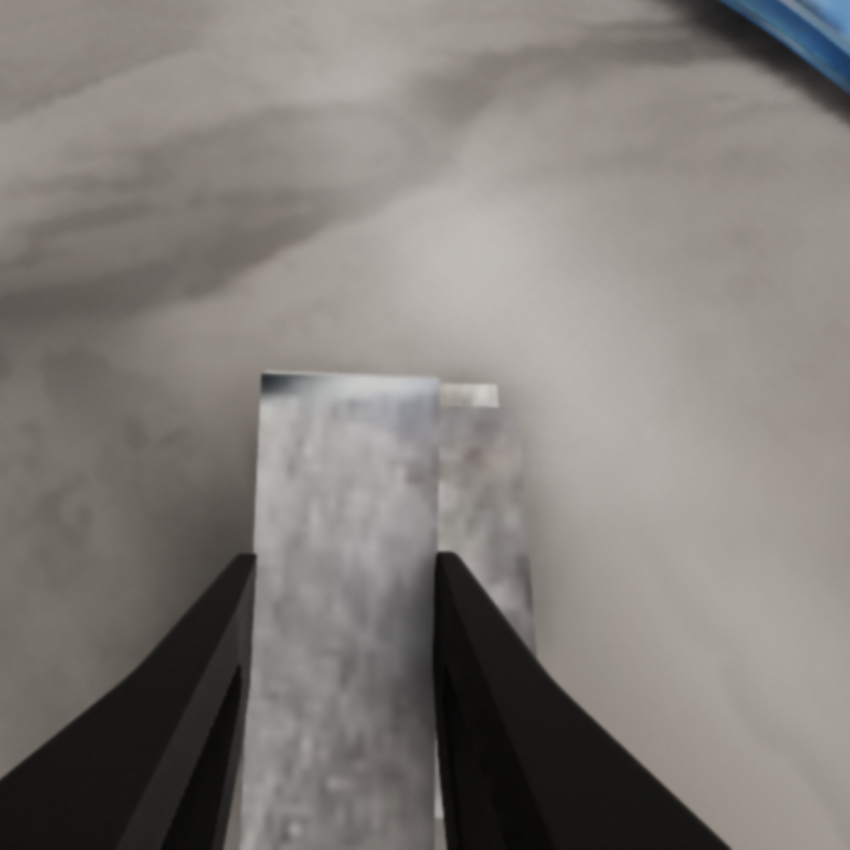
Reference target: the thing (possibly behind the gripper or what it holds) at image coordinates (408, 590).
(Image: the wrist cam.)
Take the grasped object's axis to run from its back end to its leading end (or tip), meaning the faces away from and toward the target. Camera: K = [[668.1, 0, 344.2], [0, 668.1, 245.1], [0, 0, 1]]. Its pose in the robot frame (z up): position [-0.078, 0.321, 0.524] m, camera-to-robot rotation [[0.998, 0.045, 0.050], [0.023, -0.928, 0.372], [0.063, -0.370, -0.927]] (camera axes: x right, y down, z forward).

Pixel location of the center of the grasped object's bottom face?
(344, 602)
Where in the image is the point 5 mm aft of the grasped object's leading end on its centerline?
(343, 615)
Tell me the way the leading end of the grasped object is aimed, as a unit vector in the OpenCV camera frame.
[0.02, 0.13, 0.99]
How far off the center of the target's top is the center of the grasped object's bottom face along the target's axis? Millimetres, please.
Unclear from nearly end-on: probably 22 to 38 mm. A side view would settle it.
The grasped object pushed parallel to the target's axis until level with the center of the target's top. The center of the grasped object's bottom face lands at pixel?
(336, 586)
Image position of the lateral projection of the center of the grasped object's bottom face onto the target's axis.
(432, 607)
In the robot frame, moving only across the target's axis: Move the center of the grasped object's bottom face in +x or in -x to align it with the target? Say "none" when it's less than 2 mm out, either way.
+x
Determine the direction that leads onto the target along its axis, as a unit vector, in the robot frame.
[0.00, 0.00, -1.00]
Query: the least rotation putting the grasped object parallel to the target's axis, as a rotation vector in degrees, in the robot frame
[-14, 4, 0]
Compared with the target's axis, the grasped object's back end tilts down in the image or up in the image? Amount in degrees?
14° down
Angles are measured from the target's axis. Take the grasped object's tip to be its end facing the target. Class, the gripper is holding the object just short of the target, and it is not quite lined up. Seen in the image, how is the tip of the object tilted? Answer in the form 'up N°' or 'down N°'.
up 14°
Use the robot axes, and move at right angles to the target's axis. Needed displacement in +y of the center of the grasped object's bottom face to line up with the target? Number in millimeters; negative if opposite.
0
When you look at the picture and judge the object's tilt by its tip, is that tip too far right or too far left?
The tip is too far right.
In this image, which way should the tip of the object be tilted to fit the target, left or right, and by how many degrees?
Left, 5 degrees
